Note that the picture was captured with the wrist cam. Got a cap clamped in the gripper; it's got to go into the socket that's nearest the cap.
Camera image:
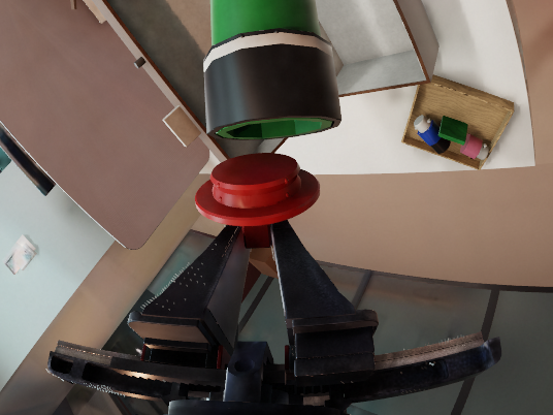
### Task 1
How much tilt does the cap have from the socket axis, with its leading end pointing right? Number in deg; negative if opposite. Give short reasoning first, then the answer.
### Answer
Leading end at (254, 167)
30 mm back along its center line: (261, 224)
If it were straight, that would be at (259, 233)
The difference has a component of 1.5 px right
At about 2.14 px/mm, that's 1.5 / 2.14 = 0.7 mm
Its back end leans asin(0.7 / 30) = 1° that way, so its leading end points left
Final answer: -1
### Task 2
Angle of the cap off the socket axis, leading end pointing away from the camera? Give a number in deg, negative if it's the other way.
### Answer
-24
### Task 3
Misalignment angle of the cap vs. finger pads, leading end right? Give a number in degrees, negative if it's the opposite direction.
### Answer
0
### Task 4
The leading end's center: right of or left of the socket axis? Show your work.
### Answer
Leading end at (254, 167), socket at (274, 130)
Gap along the axis ≈ 16.0 mm
Pushed straight in, it lands at (251, 132)
Its miss has a component of 23.3 px left
Scale that way ≈ 2.19 px/mm
Offset = 23.3 / 2.19 = 10.6 mm
Final answer: left
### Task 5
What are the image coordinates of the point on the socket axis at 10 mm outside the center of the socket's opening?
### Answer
(276, 152)
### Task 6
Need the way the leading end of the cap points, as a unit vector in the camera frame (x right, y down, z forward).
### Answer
[-0.11, -0.96, -0.24]
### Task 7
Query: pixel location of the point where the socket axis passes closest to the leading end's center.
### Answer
(277, 165)
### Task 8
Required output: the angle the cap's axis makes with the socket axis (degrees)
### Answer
24°
